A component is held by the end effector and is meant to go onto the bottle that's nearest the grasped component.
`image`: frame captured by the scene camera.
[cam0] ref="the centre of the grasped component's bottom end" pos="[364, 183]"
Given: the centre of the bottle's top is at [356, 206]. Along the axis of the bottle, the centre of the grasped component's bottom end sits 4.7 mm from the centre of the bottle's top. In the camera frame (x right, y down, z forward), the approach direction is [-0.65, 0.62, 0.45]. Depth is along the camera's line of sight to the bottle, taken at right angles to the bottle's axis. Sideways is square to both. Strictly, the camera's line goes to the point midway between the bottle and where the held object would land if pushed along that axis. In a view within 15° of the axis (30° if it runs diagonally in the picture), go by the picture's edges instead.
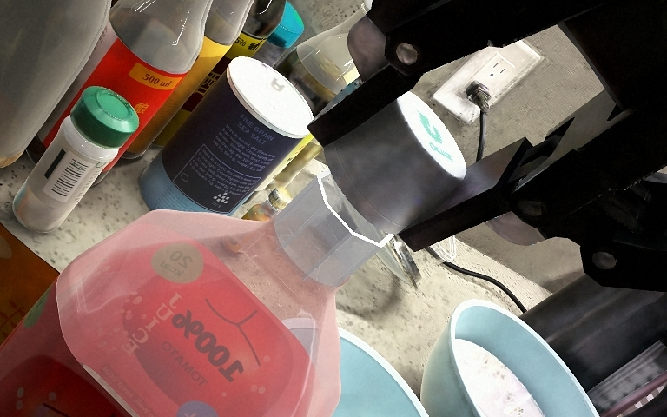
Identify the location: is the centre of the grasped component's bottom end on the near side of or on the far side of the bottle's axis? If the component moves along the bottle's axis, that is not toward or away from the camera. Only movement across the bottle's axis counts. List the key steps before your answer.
Leading end at [364, 183], bottle at [356, 206]
Gap along the axis ≈ 4.7 mm
Pushed straight on, it lands at [353, 194]
Its miss has a component of 6.2 px to the far side
Scale that way ≈ 1.58 px/mm
Offset = 6.2 / 1.58 = 3.9 mm
So: far side

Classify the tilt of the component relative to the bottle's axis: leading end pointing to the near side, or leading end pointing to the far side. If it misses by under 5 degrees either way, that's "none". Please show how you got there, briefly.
Leading end at [364, 183]
20 mm back along its center line: [422, 140]
If it were straight, that would be at [416, 134]
The difference has a component of 0.8 px to the far side
At about 1.23 px/mm, that's 0.8 / 1.23 = 0.7 mm
Its back end leans asin(0.7 / 20) = 2° that way, so its leading end points to the near side
So: none

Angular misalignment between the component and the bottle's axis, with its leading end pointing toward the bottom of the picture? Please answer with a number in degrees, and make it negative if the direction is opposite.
-6

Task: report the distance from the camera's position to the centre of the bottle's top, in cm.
20.1 cm

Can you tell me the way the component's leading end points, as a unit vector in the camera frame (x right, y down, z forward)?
[-0.73, 0.54, 0.42]

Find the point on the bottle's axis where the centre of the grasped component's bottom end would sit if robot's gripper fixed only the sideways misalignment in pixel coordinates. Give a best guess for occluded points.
[367, 195]

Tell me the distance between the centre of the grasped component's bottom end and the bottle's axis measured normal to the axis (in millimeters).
4.9 mm
